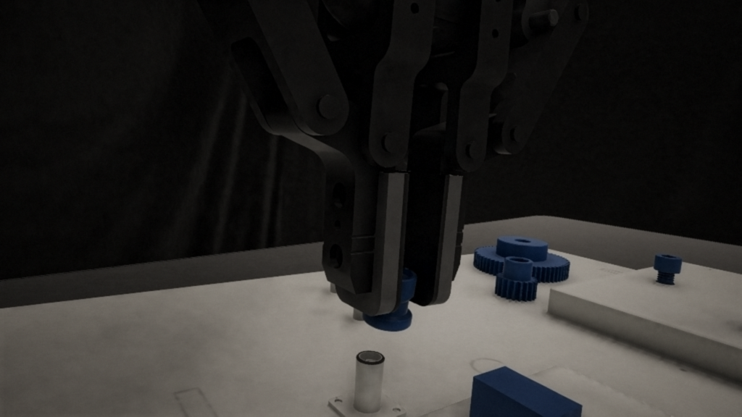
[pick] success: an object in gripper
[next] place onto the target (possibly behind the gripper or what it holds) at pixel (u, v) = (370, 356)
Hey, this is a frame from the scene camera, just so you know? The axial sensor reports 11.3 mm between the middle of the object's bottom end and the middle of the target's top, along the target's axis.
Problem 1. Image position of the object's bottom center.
(386, 320)

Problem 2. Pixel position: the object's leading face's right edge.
(411, 324)

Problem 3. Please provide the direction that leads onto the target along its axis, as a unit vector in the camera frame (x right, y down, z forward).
[-0.07, 0.99, 0.13]

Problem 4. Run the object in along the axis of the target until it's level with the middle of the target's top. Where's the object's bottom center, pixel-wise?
(383, 357)

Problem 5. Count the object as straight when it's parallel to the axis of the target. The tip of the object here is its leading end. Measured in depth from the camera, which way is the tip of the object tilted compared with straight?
Away from the camera

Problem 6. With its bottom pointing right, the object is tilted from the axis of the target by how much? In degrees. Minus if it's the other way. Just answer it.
-4.2

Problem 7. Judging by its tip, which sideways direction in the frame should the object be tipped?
Right
